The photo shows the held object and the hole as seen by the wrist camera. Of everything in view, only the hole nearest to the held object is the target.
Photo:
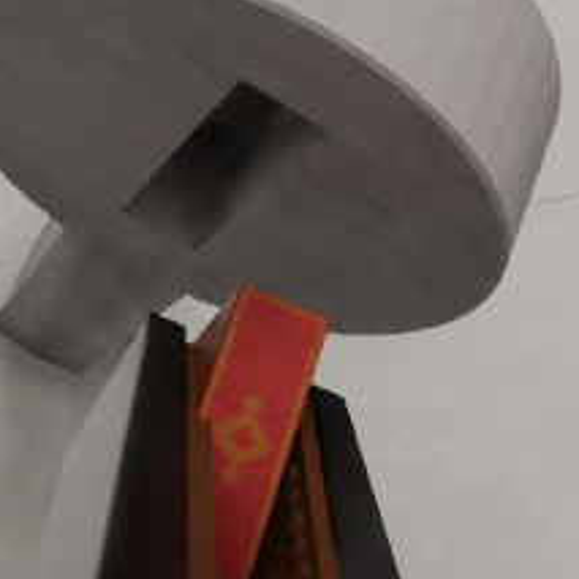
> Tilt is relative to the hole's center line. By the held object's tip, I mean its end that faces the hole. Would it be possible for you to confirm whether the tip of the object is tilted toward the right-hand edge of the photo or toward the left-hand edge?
It is tilted toward the left-hand edge.
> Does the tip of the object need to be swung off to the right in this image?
Yes.
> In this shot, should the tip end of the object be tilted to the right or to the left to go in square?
It should be tilted to the right.
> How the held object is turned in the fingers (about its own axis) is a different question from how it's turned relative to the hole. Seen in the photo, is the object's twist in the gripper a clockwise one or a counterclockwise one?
It's a counterclockwise twist.
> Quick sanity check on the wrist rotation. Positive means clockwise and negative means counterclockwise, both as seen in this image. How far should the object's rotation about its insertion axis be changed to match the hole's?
7°
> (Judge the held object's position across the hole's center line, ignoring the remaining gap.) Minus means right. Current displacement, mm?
-11.3 mm
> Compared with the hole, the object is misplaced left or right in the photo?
Right
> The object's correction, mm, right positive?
-11.3 mm
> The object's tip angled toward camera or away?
toward
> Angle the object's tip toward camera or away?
away
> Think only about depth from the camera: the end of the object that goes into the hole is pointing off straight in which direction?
Toward the camera
